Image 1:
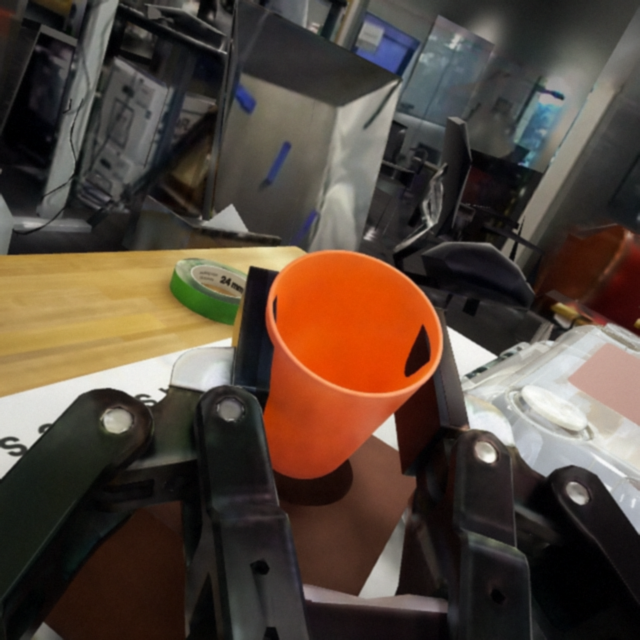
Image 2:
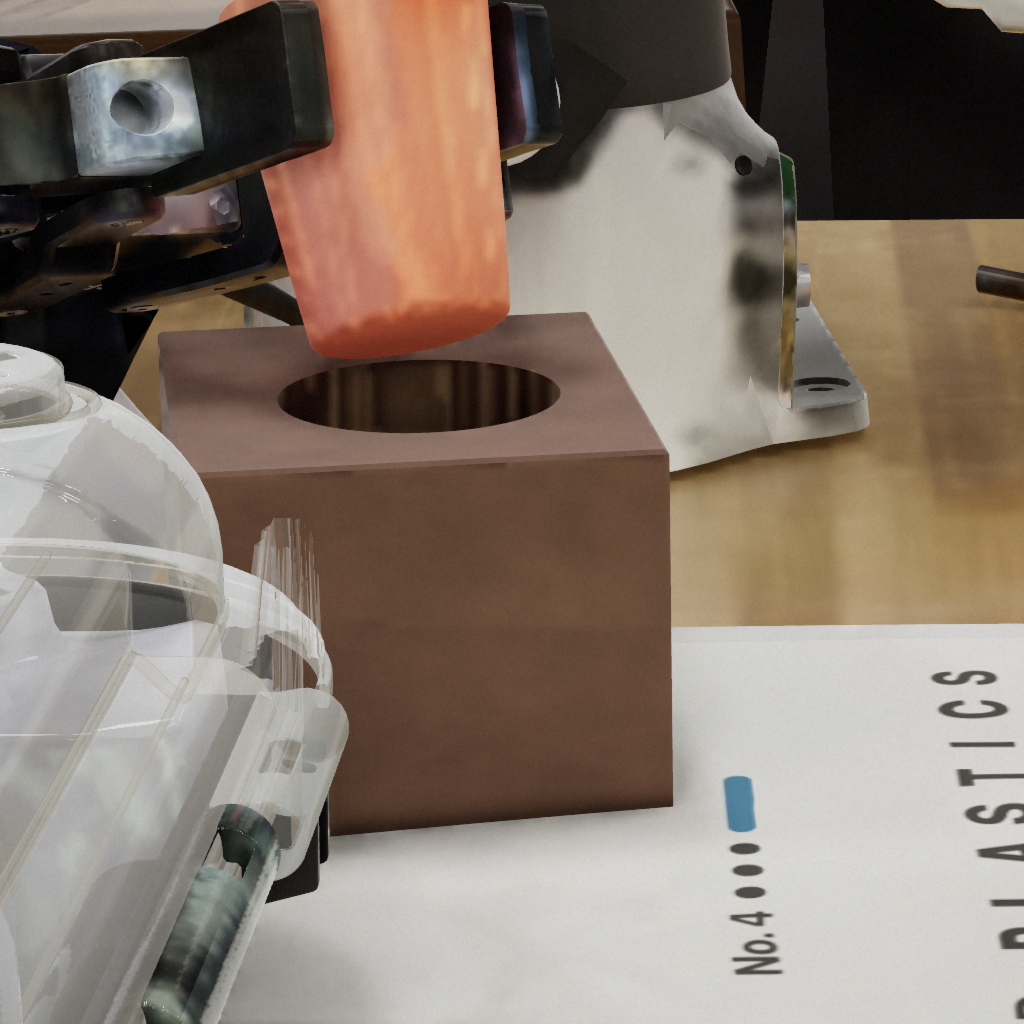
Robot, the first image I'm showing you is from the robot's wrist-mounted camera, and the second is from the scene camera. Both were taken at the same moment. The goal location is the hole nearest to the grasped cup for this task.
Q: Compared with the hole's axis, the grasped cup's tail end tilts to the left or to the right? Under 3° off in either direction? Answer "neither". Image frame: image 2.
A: Left

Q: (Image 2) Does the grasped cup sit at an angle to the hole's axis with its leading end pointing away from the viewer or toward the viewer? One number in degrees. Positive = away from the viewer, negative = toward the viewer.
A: -25

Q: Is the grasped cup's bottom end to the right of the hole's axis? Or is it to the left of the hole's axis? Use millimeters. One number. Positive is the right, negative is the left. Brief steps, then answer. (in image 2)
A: Leading end at (411,335), hole at (419,395)
Gap along the axis ≈ 8.9 mm
Pushed straight in, it lands at (413,394)
Its miss has a component of 5.7 px to the left
Scale that way ≈ 6.82 px/mm
Offset = 5.7 / 6.82 = 0.8 mm
=> -0.8
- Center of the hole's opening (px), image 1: (287,452)
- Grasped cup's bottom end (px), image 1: (300,430)
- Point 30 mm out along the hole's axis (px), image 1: (328,367)
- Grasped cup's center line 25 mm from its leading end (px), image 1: (324,383)
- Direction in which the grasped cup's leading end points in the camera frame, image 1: [-0.27, 0.61, 0.74]
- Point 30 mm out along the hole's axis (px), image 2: (413,194)
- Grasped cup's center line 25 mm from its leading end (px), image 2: (382,171)
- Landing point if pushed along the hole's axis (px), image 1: (288,454)
